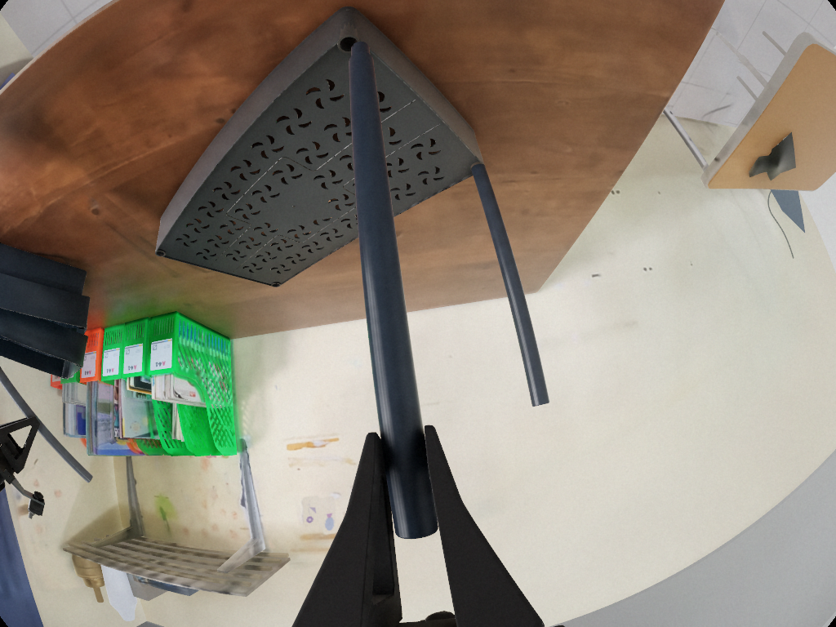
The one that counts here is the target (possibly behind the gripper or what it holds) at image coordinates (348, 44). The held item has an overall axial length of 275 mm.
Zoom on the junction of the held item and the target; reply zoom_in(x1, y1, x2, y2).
zoom_in(310, 0, 410, 100)
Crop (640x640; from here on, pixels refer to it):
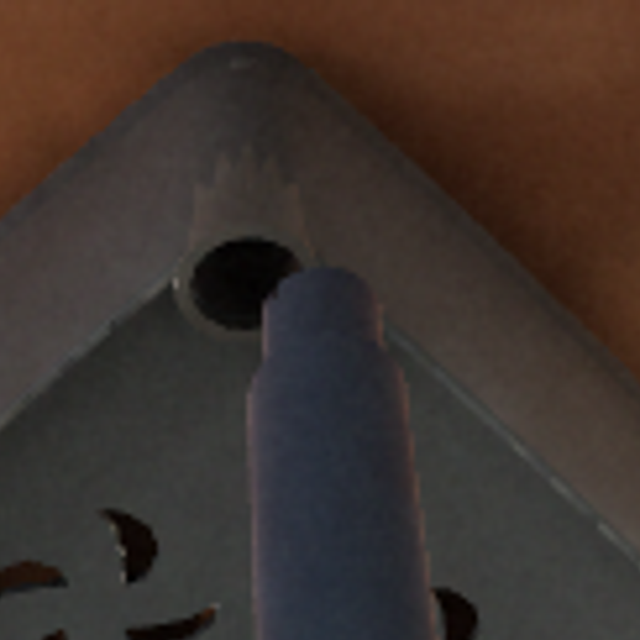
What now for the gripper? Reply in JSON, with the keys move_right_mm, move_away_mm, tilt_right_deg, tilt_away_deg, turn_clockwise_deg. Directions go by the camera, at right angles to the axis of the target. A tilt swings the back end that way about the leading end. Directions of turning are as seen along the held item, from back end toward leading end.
{"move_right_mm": -7.8, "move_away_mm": 5.2, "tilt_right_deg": 1, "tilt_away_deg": -1, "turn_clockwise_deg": 0}
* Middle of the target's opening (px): [247, 284]
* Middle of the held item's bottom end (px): [321, 314]
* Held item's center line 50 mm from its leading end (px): [340, 566]
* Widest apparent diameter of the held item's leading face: 119 px
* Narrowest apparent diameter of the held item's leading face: 93 px
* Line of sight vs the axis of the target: 28°
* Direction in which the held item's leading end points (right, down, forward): [-0.14, -0.95, 0.29]
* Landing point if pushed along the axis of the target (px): [313, 239]
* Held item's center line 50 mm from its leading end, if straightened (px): [346, 556]
